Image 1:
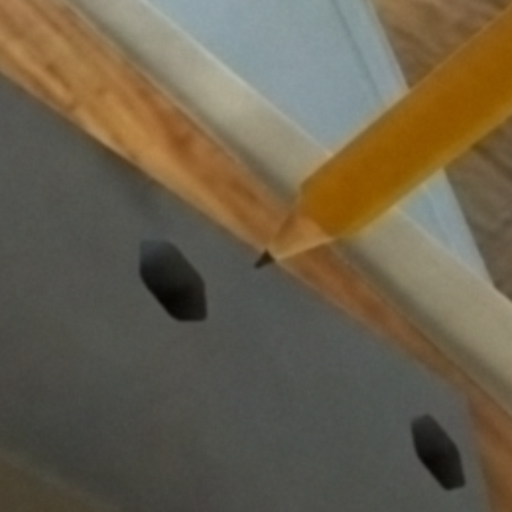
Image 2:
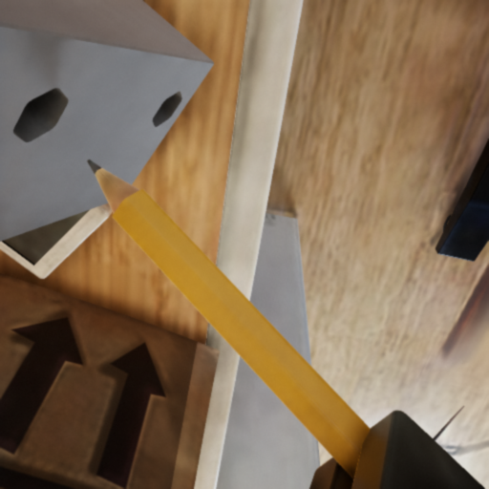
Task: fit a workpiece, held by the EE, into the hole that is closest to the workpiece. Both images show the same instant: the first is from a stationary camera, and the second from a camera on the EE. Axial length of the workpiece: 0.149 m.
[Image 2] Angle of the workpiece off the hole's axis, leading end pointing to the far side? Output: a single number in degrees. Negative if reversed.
7
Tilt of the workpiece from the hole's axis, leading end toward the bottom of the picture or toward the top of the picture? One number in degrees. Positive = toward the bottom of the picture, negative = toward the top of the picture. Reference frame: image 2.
-5
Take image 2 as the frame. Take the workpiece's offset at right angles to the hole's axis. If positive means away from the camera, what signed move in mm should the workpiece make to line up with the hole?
-3.9 mm
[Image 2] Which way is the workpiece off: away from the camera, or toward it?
away
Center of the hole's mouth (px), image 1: (173, 280)
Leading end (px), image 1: (255, 267)
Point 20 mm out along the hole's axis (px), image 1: (304, 193)
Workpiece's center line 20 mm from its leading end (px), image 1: (381, 165)
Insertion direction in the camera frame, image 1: [-0.65, 0.49, 0.58]
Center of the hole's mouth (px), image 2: (41, 115)
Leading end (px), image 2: (88, 160)
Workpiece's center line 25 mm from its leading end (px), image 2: (179, 258)
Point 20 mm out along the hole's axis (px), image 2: (126, 191)
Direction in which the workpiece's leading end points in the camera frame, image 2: [-0.68, -0.71, 0.17]
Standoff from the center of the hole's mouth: 9.8 mm
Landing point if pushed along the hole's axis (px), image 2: (48, 124)
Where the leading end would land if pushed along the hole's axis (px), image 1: (193, 306)
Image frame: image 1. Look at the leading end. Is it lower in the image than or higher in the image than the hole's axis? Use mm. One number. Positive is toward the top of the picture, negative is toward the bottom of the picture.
-3.9
